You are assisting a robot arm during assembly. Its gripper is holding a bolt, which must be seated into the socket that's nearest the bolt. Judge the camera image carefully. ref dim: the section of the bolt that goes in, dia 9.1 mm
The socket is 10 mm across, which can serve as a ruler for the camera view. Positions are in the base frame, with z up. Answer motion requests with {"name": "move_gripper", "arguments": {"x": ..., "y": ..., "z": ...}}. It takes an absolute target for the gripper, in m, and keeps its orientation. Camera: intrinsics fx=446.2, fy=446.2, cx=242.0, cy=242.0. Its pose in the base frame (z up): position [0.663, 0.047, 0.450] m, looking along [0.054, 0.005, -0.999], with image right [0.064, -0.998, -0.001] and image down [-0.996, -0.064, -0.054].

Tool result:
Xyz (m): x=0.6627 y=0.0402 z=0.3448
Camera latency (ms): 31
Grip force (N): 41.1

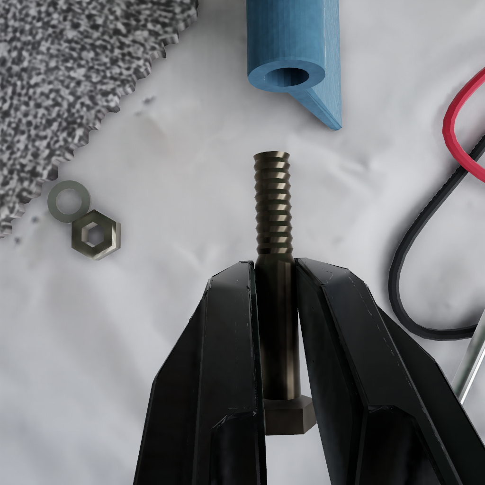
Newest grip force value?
41.1 N

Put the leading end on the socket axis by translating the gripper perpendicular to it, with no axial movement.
{"name": "move_gripper", "arguments": {"x": 0.6630, "y": 0.0367, "z": 0.3477}}

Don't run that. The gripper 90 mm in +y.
{"name": "move_gripper", "arguments": {"x": 0.6627, "y": 0.1302, "z": 0.3448}}
